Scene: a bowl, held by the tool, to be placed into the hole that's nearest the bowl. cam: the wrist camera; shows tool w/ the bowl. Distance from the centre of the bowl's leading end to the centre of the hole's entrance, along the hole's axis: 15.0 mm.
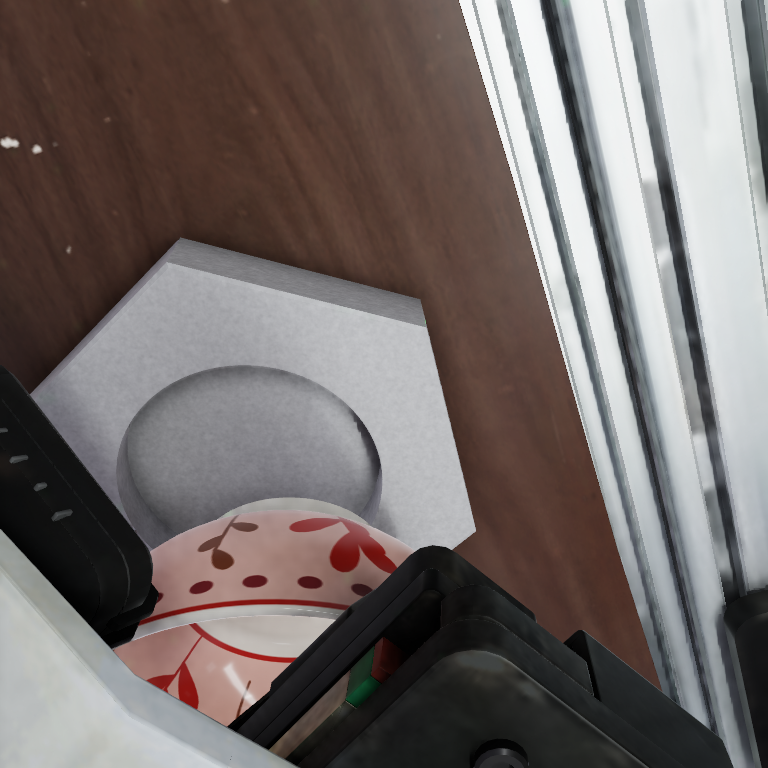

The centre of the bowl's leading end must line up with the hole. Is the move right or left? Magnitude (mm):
15 mm left
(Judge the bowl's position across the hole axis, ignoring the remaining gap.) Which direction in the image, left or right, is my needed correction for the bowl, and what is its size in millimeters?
Left, 15 mm
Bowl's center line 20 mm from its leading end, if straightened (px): (288, 608)
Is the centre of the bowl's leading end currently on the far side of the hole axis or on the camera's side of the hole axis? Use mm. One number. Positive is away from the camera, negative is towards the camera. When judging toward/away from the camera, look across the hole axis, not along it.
+15
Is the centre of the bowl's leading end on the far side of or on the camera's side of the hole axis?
Far side
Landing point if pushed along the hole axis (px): (295, 530)
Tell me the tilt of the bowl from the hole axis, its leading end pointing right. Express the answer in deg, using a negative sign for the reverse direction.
-2
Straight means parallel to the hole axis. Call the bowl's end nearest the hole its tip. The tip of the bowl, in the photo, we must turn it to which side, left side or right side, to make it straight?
right
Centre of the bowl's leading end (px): (292, 561)
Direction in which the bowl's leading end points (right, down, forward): [-0.03, -0.64, 0.77]
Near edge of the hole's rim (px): (263, 366)
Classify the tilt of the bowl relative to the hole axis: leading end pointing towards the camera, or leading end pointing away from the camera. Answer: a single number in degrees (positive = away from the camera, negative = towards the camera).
-13
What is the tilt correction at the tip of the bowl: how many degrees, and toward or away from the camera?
13° away from the camera
